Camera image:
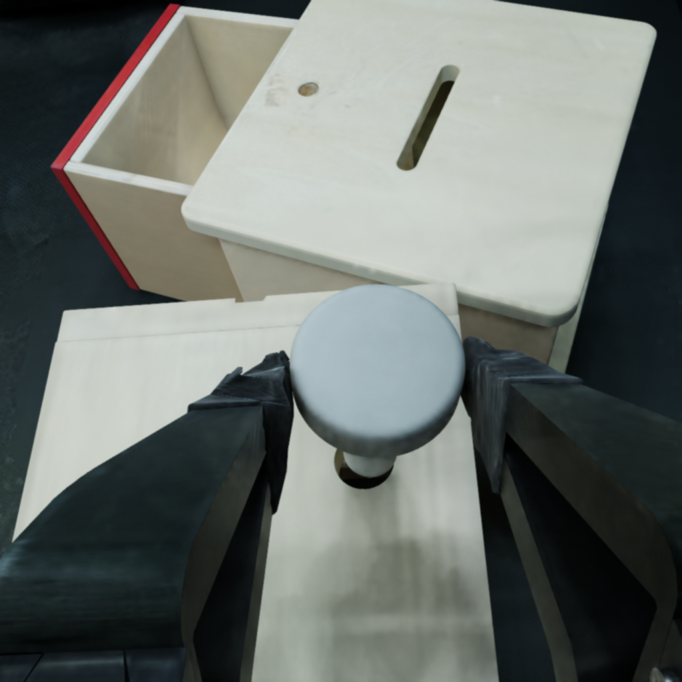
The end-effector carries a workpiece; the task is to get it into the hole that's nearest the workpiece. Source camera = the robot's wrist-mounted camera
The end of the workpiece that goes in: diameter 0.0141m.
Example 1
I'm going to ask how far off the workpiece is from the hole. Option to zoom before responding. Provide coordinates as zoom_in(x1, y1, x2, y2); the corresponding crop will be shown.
zoom_in(290, 300, 510, 520)
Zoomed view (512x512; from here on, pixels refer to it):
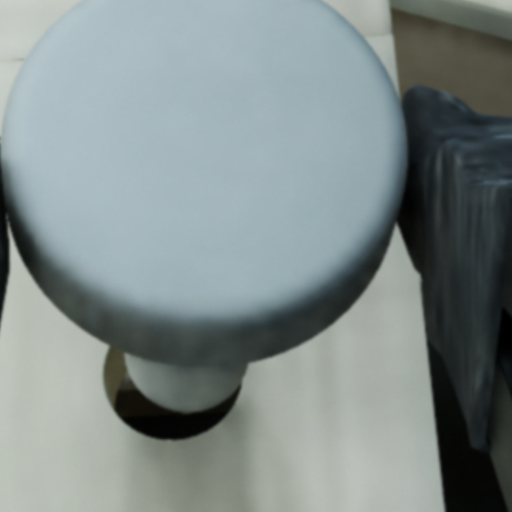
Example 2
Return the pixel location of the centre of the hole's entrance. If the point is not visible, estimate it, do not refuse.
(172,372)
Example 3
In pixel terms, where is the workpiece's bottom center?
(186,353)
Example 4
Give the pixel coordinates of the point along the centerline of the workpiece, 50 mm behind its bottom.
(202,160)
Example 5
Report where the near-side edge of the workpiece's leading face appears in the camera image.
(199,412)
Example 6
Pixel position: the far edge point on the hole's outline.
(158,308)
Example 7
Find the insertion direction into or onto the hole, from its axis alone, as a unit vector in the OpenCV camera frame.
[0.11, 0.50, 0.86]
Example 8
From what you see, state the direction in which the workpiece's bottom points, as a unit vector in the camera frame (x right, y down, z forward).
[0.01, 0.46, 0.89]
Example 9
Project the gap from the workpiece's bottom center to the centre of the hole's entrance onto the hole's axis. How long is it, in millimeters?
11.0 mm
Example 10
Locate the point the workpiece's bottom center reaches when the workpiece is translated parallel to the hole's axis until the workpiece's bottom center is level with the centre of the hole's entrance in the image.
(194,388)
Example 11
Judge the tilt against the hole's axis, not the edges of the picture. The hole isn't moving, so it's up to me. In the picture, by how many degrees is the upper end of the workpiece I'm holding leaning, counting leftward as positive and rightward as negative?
-5°
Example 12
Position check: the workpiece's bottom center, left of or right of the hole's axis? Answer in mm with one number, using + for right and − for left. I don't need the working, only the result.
2.0
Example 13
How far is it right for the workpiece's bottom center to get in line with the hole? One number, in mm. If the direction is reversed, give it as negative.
-2.0
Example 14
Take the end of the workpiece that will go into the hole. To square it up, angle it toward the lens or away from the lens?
Toward the lens
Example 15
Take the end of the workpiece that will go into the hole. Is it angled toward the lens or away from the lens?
Away from the lens
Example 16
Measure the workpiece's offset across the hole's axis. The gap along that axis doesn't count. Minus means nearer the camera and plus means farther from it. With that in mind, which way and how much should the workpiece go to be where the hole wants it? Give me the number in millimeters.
+2.5 mm
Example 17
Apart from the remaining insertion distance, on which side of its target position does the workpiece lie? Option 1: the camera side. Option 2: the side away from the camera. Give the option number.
1
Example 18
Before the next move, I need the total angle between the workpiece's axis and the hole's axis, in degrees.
7°
